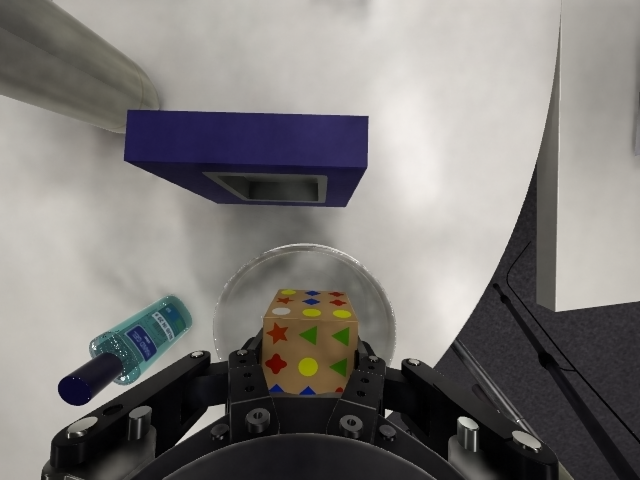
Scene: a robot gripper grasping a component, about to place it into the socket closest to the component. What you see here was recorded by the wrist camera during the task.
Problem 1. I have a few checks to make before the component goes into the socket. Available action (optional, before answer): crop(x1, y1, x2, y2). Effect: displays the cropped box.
crop(130, 170, 430, 470)
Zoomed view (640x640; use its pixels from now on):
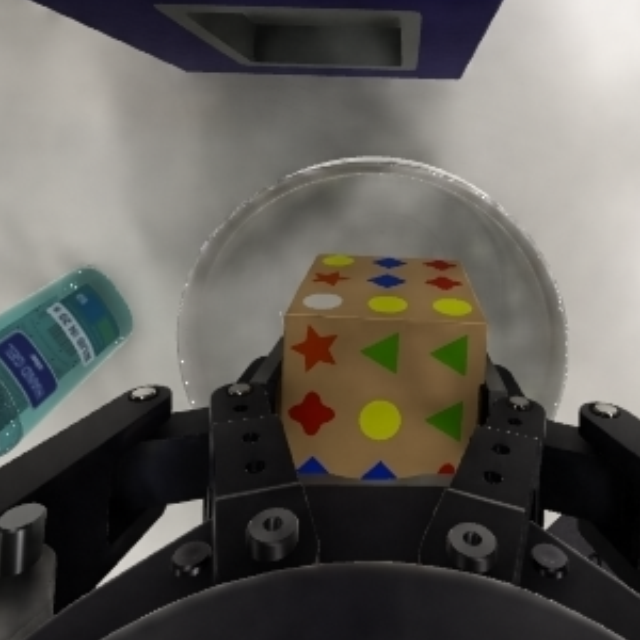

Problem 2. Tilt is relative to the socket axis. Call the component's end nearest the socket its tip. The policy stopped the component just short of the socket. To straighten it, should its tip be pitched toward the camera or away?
Its tip should be pitched away from the camera.

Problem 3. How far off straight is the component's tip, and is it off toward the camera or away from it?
8°, toward the camera

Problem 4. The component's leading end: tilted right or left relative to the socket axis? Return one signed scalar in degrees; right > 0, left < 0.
0

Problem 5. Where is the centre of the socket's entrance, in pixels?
[311, 44]

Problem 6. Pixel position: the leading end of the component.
[387, 279]

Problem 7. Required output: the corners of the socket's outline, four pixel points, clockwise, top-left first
[179, 11], [400, 17], [402, 66], [251, 62]

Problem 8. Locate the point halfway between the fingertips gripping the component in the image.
[384, 365]

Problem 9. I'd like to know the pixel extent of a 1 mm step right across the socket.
3.2

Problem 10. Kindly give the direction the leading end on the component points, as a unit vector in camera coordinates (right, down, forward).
[0.04, -1.00, -0.08]

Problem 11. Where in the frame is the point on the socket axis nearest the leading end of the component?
[302, 277]

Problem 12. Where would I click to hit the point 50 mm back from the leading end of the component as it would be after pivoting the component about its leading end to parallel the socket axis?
[382, 443]

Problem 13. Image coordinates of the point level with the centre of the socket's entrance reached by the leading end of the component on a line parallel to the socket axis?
[395, 47]
